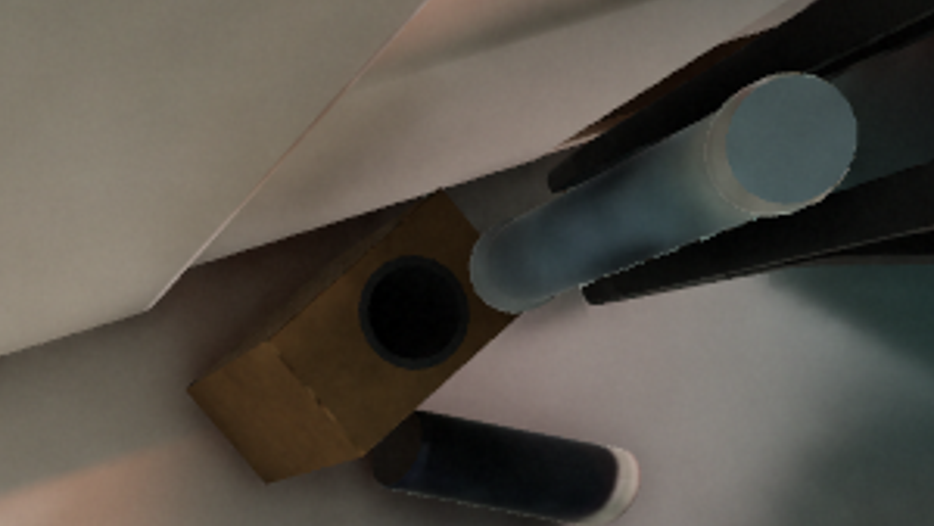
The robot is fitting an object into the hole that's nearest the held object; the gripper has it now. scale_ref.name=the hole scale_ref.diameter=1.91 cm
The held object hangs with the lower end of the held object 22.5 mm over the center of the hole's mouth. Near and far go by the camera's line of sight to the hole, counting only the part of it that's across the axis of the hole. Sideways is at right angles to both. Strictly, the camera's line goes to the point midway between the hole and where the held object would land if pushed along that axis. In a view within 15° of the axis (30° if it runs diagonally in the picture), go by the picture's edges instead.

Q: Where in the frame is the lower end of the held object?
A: (515, 266)
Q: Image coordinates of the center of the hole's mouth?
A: (414, 312)
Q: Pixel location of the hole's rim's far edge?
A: (454, 292)
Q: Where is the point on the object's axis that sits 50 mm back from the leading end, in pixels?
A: (789, 140)
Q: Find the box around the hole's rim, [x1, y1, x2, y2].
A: [368, 265, 459, 359]
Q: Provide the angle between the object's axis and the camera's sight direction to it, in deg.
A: 35°
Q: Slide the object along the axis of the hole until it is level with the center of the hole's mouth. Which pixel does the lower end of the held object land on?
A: (428, 309)
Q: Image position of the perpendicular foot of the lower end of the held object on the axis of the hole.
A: (498, 270)
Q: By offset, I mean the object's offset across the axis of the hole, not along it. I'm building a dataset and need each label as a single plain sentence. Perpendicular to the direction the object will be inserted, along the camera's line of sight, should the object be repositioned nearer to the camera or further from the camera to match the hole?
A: It should be repositioned nearer to the camera.
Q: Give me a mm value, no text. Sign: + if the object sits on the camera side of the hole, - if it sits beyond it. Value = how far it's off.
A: -3.1
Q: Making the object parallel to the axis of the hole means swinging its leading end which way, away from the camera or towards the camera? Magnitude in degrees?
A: Towards, 8°
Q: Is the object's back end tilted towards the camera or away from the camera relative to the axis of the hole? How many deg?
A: Towards, 8°
